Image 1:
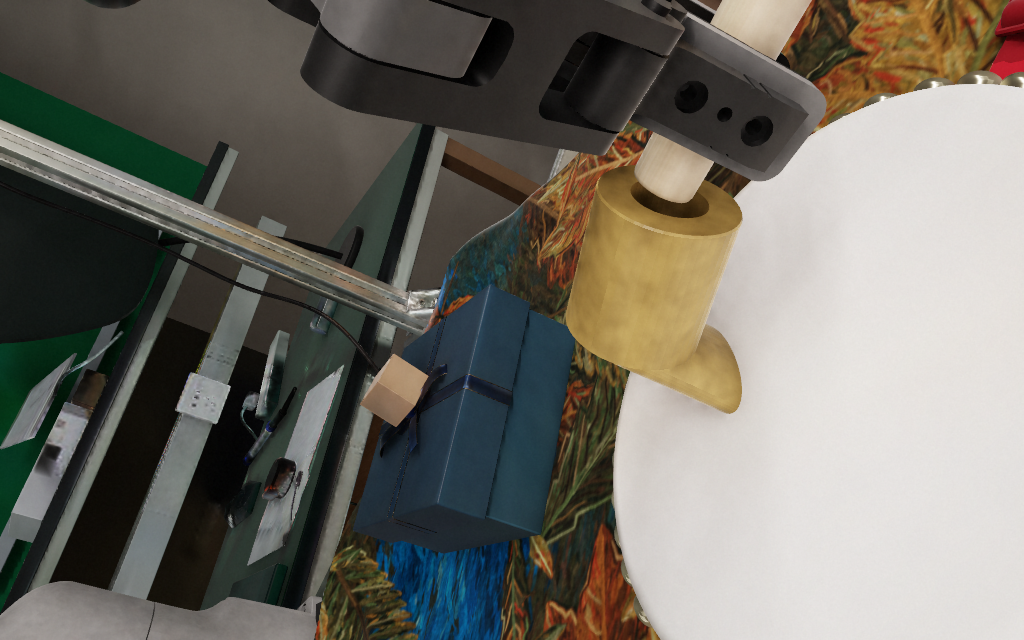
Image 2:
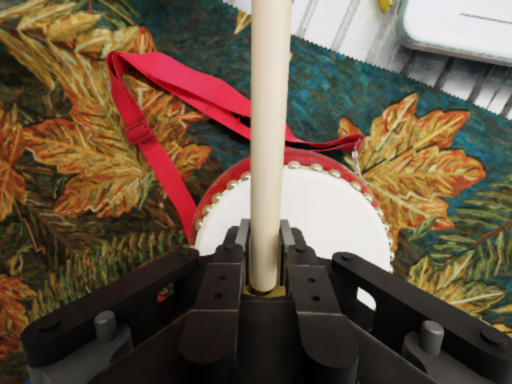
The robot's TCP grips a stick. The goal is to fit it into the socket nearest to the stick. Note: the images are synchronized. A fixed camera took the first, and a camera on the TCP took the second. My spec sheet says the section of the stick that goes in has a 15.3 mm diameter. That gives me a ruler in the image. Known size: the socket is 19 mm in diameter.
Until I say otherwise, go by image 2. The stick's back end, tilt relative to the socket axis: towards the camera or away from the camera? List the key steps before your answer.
If it were straight, the stick would be seen about 37° from end-on
It's seen about 50° from end-on
Its back end leans 50 - 37 = 13° away from the camera, so its leading end points towards the camera
Answer: Away
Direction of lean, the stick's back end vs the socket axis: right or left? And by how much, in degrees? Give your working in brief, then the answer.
Leading end at [263, 283]
50 mm back along its center line: [265, 205]
If it were straight, that would be at [263, 217]
The difference has a component of 2.3 px right
At about 2.0 px/mm, that's 2.3 / 2.0 = 1.2 mm
Its back end leans asin(1.2 / 50) = 1° that way, so its leading end points left
Answer: 1° right
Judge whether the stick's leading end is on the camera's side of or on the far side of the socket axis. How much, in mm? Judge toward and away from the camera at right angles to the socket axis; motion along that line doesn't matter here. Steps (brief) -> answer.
Image 2: leading end at [263, 283], socket at [259, 282]
Image 1: leading end at [660, 187], socket at [669, 198]
Let g be the gap along the axis, d the offset away from image 2's camera, and s the offset to the right in image 2
s ≈ 1.9 mm
In image 2 it looks -0.8 mm out along the axis: 0.6 g + 0.8 d - 0.01 s = -0.8
In image 1 it looks 1.8 mm out along the axis: 0.91 g + 0.15 d - 0.39 s = 1.8
Solving: g = 3.4 mm, d = -3.5 mm
Answer: 3.5 mm to the camera's side
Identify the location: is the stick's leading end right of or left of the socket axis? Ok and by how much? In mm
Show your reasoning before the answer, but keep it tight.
Leading end at [263, 283], socket at [259, 282]
Gap along the axis ≈ 3.5 mm
Pushed straight in, it lands at [263, 287]
Its miss has a component of 3.2 px right
Scale that way ≈ 1.67 px/mm
Offset = 3.2 / 1.67 = 1.9 mm
Answer: 1.9 mm right
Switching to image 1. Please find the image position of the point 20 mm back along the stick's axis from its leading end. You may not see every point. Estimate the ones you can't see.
[704, 110]
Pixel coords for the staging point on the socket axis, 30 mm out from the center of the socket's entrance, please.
[706, 74]
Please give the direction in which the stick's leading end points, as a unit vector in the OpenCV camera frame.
[-0.37, 0.75, 0.54]
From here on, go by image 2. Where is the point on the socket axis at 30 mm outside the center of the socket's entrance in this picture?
[259, 246]
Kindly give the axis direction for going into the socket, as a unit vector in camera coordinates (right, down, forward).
[0.01, 0.83, 0.56]
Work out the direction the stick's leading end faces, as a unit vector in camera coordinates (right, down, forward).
[-0.02, 0.94, 0.35]
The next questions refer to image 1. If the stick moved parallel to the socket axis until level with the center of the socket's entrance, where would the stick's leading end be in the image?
[657, 200]
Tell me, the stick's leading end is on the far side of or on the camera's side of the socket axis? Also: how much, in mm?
3.1 mm to the camera's side
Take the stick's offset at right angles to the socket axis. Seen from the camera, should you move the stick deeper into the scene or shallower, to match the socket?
Deeper
